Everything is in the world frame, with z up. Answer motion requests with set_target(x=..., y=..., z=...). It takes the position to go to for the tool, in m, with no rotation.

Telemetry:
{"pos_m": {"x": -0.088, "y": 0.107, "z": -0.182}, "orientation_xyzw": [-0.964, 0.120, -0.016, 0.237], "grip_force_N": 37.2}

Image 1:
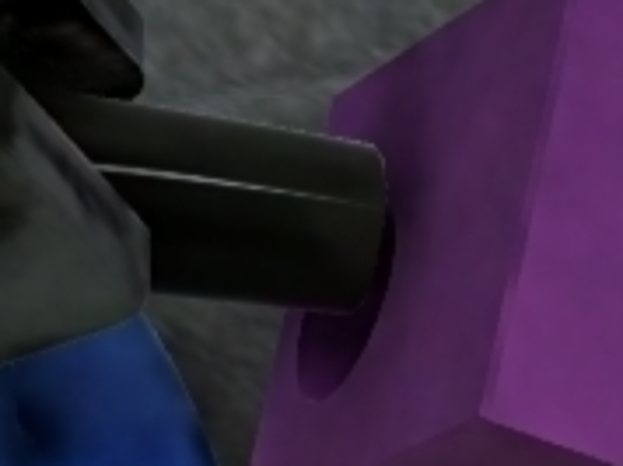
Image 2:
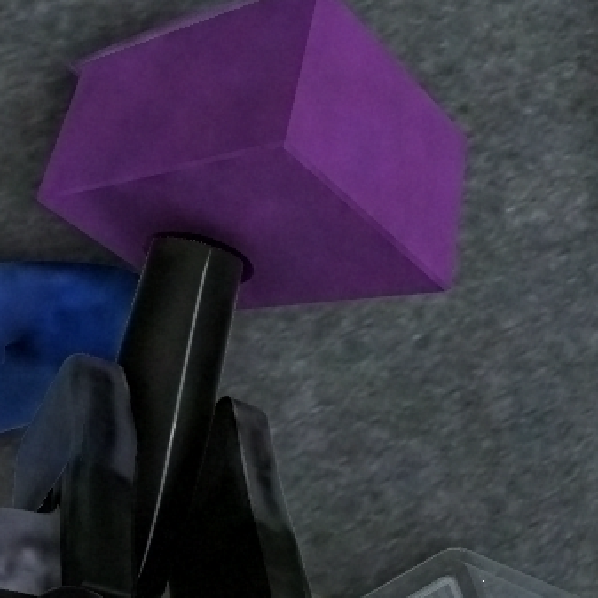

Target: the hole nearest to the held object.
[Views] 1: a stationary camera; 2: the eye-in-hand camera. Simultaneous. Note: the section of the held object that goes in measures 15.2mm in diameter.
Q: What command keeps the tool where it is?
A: set_target(x=-0.088, y=0.107, z=-0.182)
